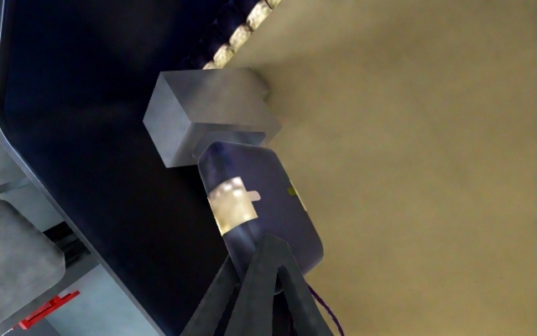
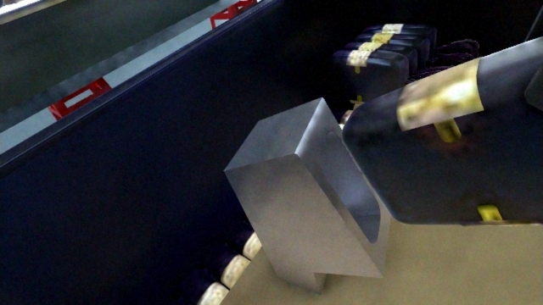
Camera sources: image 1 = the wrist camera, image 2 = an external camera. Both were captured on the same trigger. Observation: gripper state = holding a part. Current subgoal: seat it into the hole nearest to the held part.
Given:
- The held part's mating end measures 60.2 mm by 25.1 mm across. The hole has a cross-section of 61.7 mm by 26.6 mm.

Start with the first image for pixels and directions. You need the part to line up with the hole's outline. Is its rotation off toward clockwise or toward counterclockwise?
It's off toward clockwise.

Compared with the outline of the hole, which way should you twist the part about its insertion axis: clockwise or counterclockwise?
Twist it counterclockwise.

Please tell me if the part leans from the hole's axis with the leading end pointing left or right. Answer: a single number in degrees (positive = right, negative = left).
8

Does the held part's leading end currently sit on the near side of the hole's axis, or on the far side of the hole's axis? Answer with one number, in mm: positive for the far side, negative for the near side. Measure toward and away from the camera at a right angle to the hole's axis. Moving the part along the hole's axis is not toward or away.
-8.4

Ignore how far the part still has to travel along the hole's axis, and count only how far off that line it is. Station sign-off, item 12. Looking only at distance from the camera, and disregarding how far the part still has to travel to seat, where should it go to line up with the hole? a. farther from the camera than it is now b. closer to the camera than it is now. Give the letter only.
a

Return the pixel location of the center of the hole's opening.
(232, 144)

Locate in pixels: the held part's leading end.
(236, 149)

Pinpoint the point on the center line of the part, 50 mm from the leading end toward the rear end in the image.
(266, 217)

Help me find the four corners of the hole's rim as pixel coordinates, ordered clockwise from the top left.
(204, 130), (269, 132), (252, 153), (187, 159)

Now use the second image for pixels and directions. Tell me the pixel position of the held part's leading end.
(369, 169)

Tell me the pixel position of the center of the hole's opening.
(354, 189)

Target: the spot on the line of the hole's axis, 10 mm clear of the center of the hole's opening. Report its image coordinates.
(374, 187)

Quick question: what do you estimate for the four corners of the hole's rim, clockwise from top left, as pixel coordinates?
(331, 124), (382, 209), (375, 251), (316, 163)

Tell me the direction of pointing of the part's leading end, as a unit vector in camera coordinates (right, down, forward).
[-0.64, 0.21, 0.74]

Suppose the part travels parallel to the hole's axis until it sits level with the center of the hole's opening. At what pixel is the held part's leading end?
(350, 172)

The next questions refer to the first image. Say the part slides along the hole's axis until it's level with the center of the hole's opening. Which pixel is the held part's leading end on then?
(229, 139)

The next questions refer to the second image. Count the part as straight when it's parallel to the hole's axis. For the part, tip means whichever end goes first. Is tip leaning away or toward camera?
away
